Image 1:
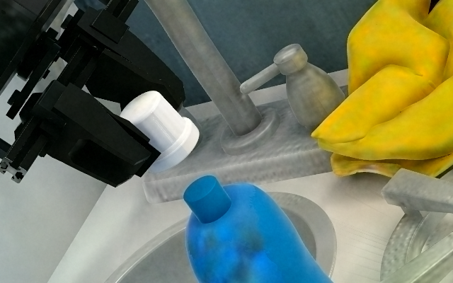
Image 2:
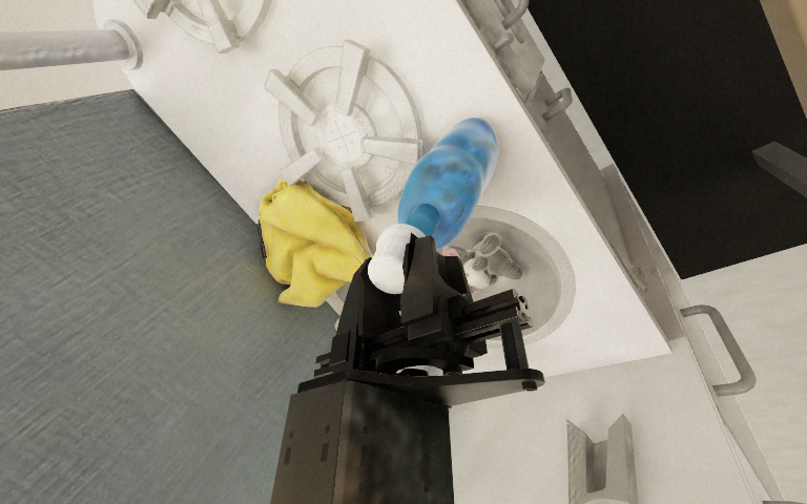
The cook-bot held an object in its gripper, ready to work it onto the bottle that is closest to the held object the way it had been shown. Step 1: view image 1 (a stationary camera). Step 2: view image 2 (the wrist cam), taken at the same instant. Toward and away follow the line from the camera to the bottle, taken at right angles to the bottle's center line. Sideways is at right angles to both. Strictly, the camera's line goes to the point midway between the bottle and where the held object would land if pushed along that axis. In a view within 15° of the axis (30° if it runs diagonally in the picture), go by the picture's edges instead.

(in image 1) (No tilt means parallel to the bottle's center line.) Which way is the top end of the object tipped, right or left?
It's tipped left.
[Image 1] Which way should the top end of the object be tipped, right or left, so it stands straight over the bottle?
It should be tipped right.
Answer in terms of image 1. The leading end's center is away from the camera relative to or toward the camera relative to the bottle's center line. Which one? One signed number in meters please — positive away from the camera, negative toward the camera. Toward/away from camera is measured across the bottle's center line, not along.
0.0006
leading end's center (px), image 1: (173,149)
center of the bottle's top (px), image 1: (199,188)
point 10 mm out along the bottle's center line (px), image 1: (186,169)
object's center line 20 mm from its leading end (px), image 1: (143,114)
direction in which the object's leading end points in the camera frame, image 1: [0.56, 0.69, 0.46]
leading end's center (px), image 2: (405,247)
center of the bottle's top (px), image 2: (419,226)
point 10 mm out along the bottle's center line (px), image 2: (413,236)
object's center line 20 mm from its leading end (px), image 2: (392,271)
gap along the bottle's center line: 0.0203 m
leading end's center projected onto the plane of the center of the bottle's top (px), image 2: (418,227)
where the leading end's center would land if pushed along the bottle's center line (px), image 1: (199,187)
